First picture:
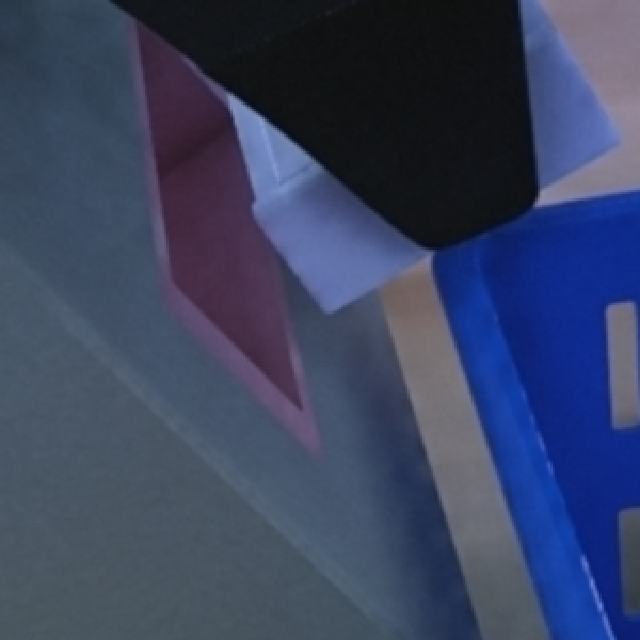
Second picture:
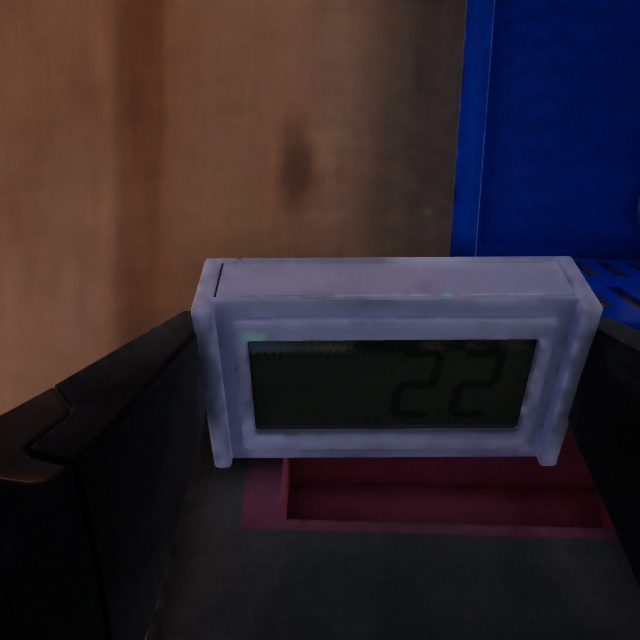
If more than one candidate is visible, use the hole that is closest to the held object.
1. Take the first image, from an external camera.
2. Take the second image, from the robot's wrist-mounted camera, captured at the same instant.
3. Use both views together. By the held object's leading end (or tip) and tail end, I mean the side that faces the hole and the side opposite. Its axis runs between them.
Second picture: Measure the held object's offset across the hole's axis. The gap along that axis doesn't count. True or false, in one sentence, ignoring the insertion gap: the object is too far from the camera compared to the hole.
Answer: True, it is too far from the camera.
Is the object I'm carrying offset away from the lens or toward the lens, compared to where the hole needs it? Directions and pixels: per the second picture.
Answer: It's offset away from the lens.
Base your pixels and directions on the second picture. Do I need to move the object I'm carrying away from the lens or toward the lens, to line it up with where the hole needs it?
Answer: I need to move it toward the lens.
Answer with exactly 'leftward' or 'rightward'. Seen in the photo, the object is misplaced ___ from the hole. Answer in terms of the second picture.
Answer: leftward
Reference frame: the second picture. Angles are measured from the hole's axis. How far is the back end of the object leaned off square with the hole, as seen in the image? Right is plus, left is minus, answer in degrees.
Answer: -2°
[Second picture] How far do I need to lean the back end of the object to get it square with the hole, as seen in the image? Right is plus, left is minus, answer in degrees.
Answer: 2°
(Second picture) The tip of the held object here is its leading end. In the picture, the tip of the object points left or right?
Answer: right
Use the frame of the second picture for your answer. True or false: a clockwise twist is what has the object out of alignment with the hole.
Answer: False
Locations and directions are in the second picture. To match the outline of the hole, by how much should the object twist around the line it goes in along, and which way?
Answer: Clockwise, 2°.
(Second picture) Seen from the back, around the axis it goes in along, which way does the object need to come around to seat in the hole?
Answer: Clockwise
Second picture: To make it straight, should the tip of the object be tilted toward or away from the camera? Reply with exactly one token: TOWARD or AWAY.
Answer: AWAY
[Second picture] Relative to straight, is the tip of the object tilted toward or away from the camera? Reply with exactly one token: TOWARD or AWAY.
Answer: TOWARD
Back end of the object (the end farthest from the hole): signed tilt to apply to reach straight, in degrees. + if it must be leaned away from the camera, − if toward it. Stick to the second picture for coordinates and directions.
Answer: -6°
